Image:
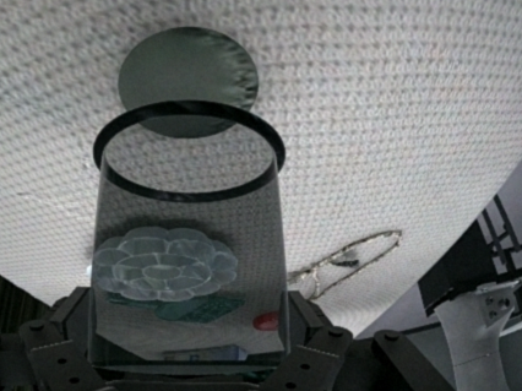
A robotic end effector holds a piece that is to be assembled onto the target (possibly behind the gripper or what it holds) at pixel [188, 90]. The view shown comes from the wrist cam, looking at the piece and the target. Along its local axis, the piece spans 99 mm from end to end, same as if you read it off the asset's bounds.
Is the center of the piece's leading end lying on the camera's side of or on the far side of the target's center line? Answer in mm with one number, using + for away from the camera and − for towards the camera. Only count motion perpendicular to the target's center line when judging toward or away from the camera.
6.6

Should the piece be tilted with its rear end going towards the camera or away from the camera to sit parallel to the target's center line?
towards
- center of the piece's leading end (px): (188, 156)
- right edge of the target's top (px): (258, 90)
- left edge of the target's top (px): (118, 93)
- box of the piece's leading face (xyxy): [95, 97, 280, 194]
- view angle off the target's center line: 37 deg
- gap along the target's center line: 43.4 mm
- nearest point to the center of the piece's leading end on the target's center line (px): (189, 147)
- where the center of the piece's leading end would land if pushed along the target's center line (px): (187, 99)
